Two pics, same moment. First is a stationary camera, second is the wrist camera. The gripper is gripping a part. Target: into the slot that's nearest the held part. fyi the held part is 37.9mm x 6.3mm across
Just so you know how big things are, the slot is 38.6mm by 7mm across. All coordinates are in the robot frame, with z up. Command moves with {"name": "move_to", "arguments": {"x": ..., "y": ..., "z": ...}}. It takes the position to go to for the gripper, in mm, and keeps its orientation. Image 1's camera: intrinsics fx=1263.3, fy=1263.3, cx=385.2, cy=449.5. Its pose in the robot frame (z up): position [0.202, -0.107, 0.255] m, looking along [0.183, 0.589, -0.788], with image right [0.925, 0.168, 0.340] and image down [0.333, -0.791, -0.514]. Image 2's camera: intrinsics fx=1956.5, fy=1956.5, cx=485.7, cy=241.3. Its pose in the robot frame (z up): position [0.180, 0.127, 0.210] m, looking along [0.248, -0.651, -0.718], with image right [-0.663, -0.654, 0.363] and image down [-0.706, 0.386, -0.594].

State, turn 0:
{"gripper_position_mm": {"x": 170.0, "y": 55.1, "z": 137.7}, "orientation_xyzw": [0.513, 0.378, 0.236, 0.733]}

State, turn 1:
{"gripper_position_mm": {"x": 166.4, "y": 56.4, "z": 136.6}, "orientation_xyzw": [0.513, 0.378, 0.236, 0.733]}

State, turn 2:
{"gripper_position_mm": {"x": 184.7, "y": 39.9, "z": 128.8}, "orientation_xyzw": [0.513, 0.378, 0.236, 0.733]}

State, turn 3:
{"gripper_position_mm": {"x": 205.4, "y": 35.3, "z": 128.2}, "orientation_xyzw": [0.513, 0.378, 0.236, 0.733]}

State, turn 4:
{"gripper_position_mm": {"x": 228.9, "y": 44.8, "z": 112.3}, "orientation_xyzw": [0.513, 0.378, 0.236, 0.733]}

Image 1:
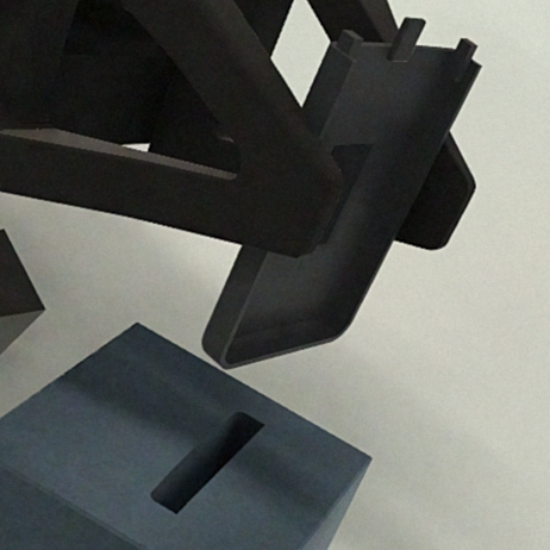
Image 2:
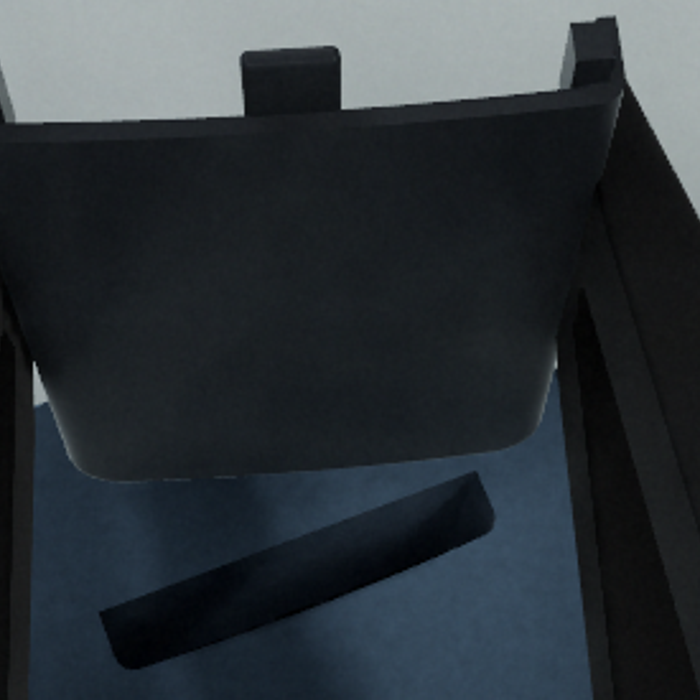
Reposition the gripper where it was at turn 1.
{"name": "move_to", "arguments": {"x": 166.4, "y": 56.4, "z": 136.6}}
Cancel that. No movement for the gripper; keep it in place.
{"name": "move_to", "arguments": {"x": 228.9, "y": 44.8, "z": 112.3}}
